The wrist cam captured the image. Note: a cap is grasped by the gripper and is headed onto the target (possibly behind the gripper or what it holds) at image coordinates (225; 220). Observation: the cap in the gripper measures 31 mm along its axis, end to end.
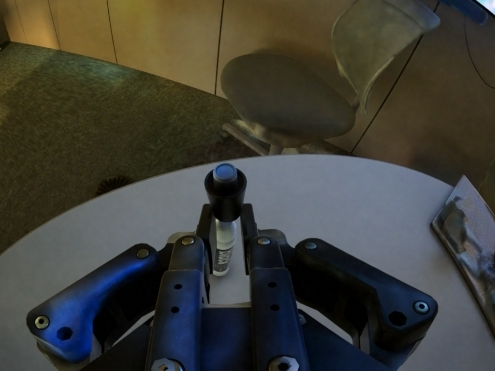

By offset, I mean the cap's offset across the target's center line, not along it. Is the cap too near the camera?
Yes
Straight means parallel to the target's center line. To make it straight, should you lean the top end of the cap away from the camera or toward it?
toward
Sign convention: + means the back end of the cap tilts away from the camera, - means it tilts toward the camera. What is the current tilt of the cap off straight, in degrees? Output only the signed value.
+5
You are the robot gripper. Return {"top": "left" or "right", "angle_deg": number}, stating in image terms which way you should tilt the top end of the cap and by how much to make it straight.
{"top": "right", "angle_deg": 6}
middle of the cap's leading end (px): x=227, y=210
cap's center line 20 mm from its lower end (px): x=225, y=186
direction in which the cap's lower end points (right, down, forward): [-0.03, 0.63, 0.78]
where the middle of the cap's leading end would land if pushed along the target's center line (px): x=225, y=223
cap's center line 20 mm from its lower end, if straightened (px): x=230, y=189
